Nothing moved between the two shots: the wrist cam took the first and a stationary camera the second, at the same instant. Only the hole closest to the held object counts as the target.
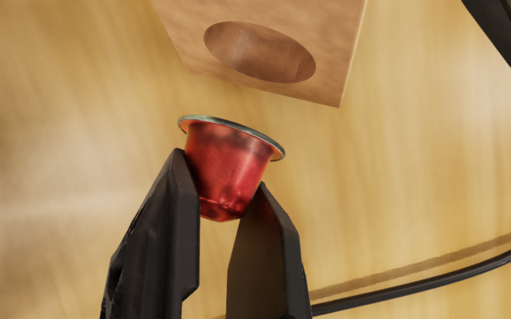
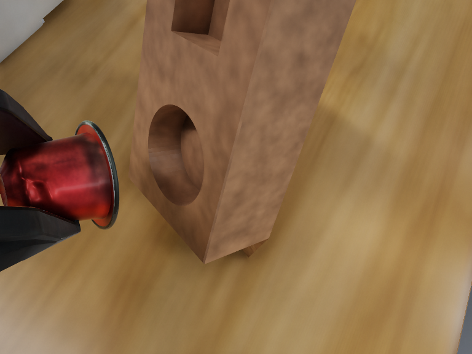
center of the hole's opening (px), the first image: (259, 55)
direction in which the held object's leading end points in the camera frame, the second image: [0.75, -0.17, 0.64]
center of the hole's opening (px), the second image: (173, 156)
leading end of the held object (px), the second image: (96, 175)
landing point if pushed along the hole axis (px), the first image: (256, 60)
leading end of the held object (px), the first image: (232, 137)
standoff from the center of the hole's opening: 29 mm
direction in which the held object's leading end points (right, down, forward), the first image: [0.29, -0.93, 0.22]
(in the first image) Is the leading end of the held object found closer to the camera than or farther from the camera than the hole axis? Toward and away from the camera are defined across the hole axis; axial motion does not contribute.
farther
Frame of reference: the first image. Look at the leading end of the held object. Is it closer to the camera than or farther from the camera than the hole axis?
farther
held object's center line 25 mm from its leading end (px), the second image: (12, 189)
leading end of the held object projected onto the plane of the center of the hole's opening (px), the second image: (170, 163)
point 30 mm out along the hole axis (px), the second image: (95, 168)
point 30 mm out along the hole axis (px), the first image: (233, 138)
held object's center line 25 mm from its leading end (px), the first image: (208, 209)
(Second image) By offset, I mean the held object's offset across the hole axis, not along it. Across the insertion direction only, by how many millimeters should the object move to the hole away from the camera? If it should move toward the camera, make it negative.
-3 mm
